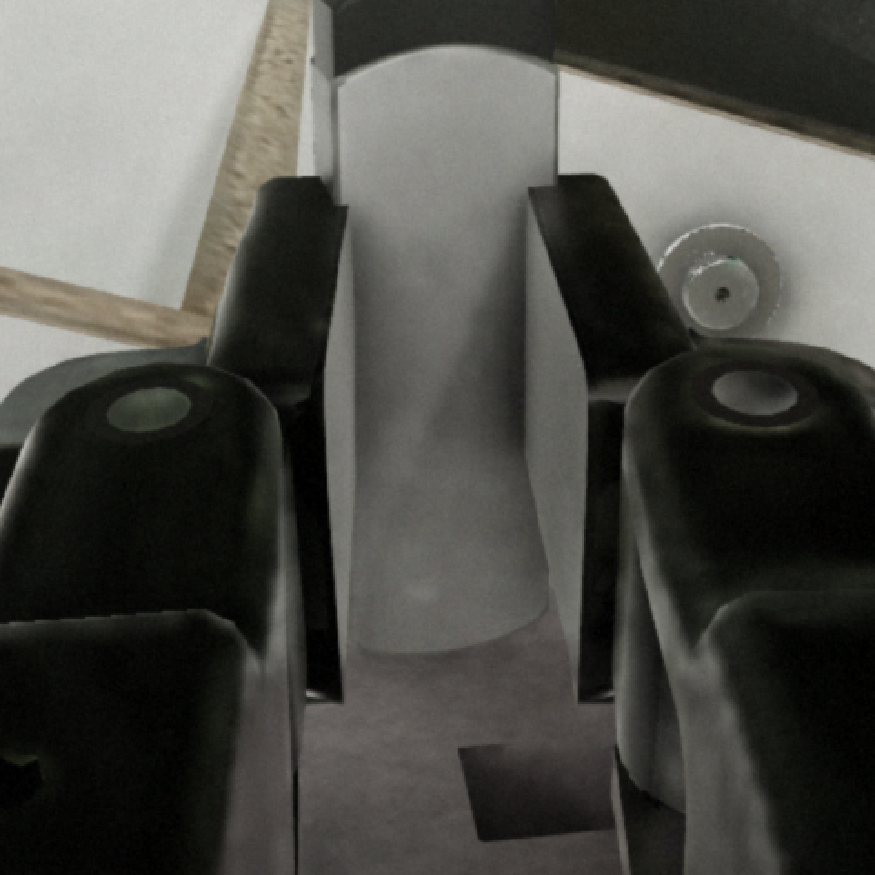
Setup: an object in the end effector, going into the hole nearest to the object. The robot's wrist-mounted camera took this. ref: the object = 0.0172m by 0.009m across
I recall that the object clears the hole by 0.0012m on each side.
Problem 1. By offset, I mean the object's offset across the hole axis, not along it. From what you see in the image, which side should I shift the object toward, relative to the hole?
The right

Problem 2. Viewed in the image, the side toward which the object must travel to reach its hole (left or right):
Right

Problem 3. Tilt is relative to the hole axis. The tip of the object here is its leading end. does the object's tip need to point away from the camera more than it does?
no

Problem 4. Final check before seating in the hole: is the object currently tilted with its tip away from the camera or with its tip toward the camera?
It is tilted with its tip 2° away from the camera.

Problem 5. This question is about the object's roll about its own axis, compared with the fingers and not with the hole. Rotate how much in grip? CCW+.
-13°

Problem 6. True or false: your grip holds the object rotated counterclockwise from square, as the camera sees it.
True

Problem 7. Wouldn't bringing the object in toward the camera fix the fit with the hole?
Yes

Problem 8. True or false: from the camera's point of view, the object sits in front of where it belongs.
False

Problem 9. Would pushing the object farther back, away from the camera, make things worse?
Yes

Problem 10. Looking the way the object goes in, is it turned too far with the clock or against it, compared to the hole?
Against it

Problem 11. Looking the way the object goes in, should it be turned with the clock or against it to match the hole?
With it

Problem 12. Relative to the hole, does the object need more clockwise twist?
Yes.
